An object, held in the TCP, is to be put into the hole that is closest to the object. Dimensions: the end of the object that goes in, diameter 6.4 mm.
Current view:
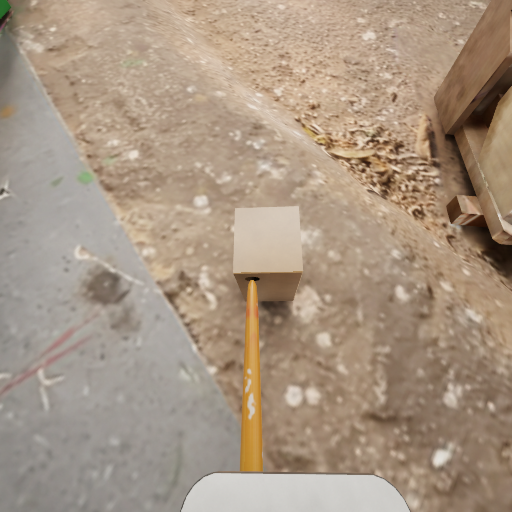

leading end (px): (252, 280)
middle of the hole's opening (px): (252, 279)
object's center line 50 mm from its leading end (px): (251, 381)
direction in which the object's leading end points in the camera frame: [0.00, -0.93, 0.37]
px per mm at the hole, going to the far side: 0.5
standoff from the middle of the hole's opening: 3.2 mm
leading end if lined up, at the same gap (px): (252, 284)
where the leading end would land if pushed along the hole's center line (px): (252, 274)
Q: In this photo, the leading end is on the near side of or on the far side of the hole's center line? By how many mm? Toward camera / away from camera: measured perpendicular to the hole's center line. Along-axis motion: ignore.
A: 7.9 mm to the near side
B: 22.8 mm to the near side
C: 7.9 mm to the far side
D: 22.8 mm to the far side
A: A
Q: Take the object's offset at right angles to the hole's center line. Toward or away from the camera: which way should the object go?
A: Away from the camera
